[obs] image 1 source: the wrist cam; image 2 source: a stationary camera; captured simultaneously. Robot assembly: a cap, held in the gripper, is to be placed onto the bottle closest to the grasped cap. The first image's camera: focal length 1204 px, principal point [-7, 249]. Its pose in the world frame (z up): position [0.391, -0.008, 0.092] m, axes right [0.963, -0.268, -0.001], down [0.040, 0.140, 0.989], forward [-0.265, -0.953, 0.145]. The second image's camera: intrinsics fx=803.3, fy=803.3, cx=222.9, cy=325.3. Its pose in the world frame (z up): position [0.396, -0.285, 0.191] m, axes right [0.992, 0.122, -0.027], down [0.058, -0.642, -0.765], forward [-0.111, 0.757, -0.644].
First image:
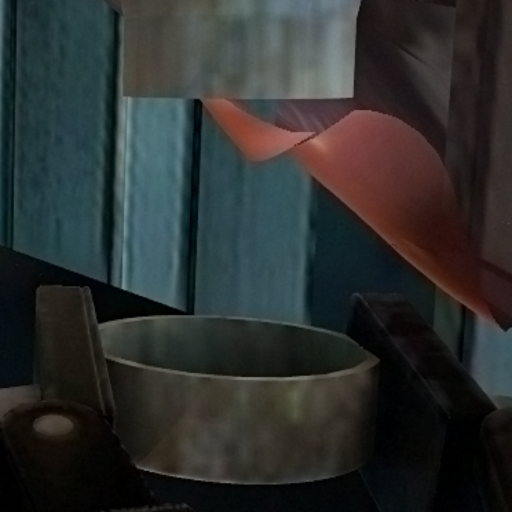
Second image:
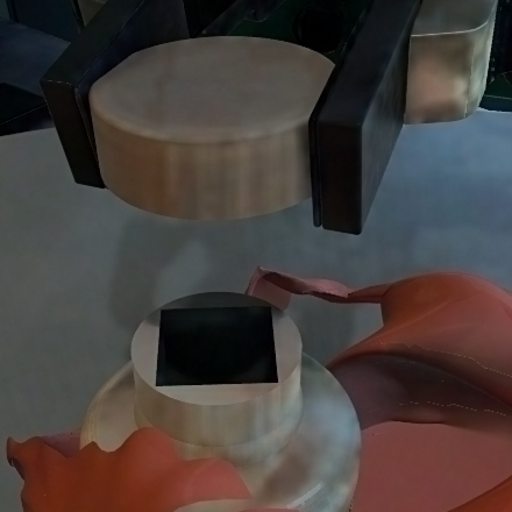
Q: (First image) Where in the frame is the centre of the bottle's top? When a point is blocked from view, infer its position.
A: [235, 96]
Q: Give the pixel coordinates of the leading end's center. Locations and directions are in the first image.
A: [226, 343]
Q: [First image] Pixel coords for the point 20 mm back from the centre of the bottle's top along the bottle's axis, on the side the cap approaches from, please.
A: [231, 241]
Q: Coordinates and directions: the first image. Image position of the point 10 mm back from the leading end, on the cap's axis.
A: [222, 416]
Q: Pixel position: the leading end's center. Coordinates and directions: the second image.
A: [220, 156]
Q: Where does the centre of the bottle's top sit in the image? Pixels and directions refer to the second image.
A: [216, 344]
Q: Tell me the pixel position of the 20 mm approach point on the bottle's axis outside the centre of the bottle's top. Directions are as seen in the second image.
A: [212, 252]
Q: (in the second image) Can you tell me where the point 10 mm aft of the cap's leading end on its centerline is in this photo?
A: [217, 98]
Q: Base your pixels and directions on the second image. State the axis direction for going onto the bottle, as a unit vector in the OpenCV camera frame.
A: [0.03, 0.76, 0.64]
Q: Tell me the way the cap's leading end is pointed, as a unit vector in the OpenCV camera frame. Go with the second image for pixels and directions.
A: [0.04, 0.77, 0.63]
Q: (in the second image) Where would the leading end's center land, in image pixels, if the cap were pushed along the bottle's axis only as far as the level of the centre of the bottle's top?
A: [225, 310]
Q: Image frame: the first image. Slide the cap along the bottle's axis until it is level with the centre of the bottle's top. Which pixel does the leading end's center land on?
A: [233, 98]
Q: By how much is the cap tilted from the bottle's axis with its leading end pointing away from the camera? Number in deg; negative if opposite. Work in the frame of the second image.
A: -0.7
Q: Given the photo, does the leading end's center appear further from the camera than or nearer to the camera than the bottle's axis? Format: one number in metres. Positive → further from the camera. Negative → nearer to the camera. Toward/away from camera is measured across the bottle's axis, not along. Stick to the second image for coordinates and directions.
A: 0.0094
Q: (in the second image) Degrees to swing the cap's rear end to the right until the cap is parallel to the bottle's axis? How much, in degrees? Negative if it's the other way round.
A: 1.0
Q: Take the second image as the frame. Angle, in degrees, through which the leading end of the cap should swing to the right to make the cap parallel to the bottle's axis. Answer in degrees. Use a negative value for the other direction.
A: -1.0
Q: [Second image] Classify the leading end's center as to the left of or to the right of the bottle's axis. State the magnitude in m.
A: Right, 0.0019 m
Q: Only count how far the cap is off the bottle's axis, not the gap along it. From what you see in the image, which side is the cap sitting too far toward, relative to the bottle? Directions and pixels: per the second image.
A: The right
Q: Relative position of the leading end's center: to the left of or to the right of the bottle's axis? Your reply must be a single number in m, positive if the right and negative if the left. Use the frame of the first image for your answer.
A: -0.0003
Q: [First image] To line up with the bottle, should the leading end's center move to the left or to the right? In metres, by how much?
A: Right, 0.0003 m
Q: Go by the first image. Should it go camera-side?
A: No.
